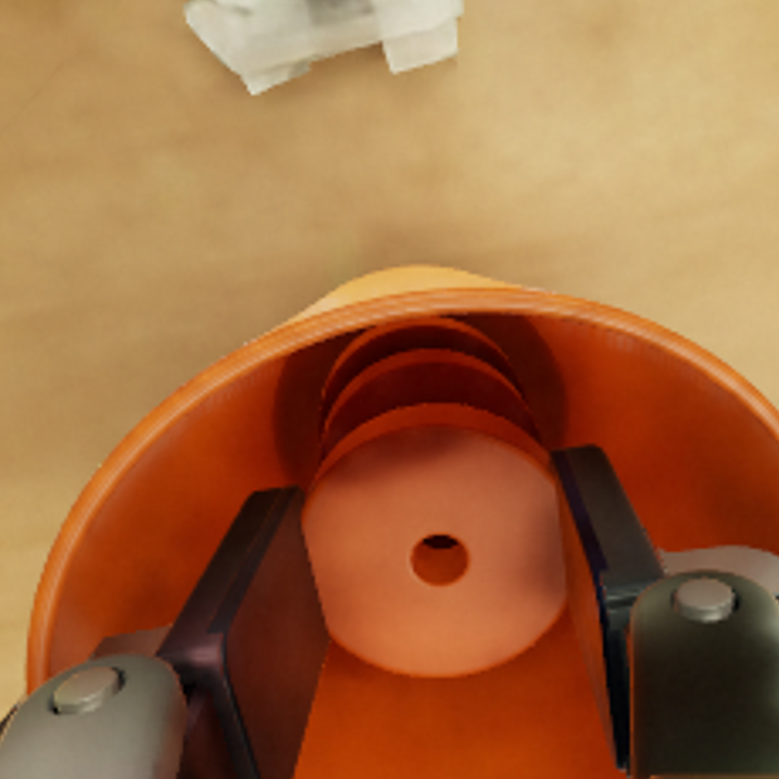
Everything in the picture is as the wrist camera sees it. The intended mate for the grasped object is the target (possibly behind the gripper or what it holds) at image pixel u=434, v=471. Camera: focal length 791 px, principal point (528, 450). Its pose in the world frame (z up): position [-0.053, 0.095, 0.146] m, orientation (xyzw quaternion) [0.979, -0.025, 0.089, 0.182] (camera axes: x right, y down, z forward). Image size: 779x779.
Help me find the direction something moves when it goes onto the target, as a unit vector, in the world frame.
[0.00, 0.00, -1.00]

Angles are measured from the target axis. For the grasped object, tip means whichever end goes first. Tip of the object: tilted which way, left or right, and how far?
5.6° to the right

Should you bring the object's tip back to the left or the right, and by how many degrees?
The left, 5.6°

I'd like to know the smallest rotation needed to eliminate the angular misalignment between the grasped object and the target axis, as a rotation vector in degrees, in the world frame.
[0, 6, 0]

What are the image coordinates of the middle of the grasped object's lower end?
(440, 526)

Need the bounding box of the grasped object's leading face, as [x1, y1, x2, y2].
[306, 400, 571, 637]

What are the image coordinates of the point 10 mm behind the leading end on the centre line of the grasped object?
(439, 561)

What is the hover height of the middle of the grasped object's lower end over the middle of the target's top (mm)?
20.4 mm

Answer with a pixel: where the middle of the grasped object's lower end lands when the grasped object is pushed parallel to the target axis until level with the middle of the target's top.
(430, 471)

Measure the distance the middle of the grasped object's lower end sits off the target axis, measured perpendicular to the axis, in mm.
0.7 mm
